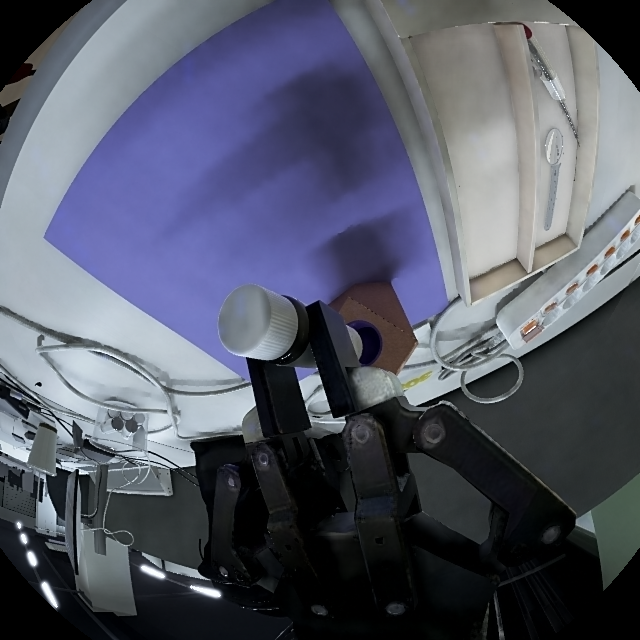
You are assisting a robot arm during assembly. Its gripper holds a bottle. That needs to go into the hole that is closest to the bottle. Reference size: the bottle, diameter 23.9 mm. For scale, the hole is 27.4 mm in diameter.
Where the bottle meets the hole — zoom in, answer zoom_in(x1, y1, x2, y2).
zoom_in(210, 240, 410, 440)
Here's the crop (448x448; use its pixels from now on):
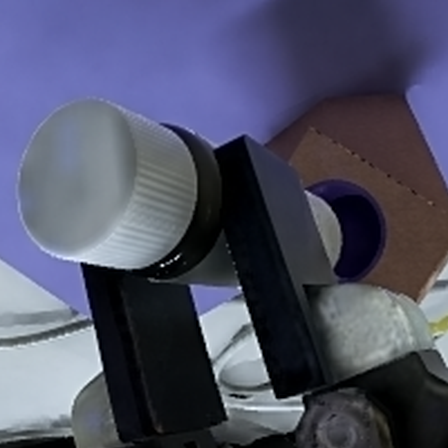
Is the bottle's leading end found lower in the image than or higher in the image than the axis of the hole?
lower
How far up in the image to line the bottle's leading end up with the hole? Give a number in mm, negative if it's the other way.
+3
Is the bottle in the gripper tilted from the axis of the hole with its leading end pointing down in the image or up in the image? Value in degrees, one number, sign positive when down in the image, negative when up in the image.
+5
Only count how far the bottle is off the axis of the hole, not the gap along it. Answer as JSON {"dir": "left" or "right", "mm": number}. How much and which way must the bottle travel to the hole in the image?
{"dir": "right", "mm": 2}
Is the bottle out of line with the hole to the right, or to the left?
left
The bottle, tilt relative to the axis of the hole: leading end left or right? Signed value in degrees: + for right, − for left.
+5
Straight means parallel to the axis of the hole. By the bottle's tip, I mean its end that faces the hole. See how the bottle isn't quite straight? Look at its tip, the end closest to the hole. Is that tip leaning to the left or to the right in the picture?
Right
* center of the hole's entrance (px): (332, 233)
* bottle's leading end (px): (296, 242)
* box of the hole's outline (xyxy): [286, 185, 380, 281]
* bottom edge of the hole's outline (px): (333, 282)
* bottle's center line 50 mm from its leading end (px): (185, 210)
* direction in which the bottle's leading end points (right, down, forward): [0.44, 0.20, 0.88]
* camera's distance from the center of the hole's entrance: 17.1 cm
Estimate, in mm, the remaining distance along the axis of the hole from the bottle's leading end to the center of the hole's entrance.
Hard to tell when looking along the axis: roughly 27 to 45 mm. A side view would settle it.
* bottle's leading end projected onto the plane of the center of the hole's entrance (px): (325, 245)
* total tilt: 7 deg
